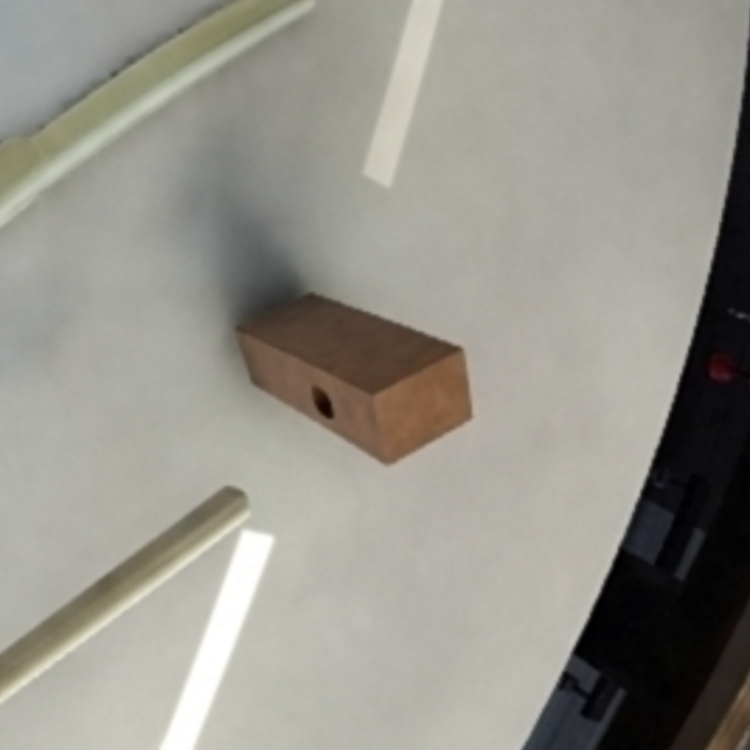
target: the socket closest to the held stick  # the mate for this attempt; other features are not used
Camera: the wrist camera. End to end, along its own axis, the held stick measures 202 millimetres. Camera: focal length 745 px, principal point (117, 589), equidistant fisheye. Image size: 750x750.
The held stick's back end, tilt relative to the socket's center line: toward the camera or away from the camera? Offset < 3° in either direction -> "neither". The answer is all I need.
toward

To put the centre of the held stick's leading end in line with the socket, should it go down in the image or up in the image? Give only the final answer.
up

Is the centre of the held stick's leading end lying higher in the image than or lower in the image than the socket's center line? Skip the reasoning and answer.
lower

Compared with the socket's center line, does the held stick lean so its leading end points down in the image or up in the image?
up

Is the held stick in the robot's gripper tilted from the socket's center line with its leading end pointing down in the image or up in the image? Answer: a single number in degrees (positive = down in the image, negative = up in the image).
-7

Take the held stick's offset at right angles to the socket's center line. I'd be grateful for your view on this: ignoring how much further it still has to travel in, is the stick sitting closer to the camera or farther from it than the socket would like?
closer

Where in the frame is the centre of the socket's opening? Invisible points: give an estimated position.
(322, 402)

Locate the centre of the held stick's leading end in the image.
(239, 499)

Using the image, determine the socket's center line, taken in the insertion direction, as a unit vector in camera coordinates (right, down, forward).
[0.87, -0.48, 0.06]

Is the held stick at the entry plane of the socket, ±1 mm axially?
no

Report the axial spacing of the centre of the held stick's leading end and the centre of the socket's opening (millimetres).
27.2 mm

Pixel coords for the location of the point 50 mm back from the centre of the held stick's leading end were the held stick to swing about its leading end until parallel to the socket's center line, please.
(3, 628)

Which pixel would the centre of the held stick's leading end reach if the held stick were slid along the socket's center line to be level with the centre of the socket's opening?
(355, 436)
